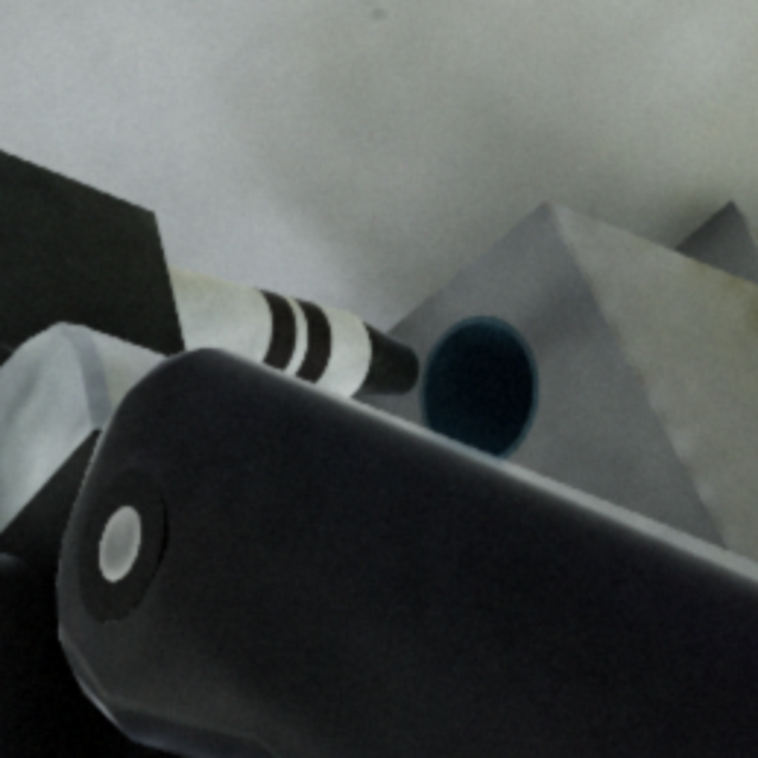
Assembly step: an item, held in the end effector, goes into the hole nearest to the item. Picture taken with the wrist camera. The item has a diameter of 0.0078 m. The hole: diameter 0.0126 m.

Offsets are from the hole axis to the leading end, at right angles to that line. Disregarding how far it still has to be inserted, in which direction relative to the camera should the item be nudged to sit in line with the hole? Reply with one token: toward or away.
toward
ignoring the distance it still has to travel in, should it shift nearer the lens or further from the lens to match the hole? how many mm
nearer the lens, 3 mm
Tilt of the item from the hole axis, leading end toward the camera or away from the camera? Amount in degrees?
0°
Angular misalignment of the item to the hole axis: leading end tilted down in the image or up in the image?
Up
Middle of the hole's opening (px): (477, 390)
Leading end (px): (405, 371)
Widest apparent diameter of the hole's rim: 139 px
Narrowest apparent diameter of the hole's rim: 107 px
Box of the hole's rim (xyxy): [424, 322, 533, 461]
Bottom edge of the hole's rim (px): (462, 459)
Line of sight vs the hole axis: 41°
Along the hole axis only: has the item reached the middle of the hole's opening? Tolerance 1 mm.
No
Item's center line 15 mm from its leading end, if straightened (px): (288, 337)
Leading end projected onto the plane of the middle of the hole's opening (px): (449, 384)
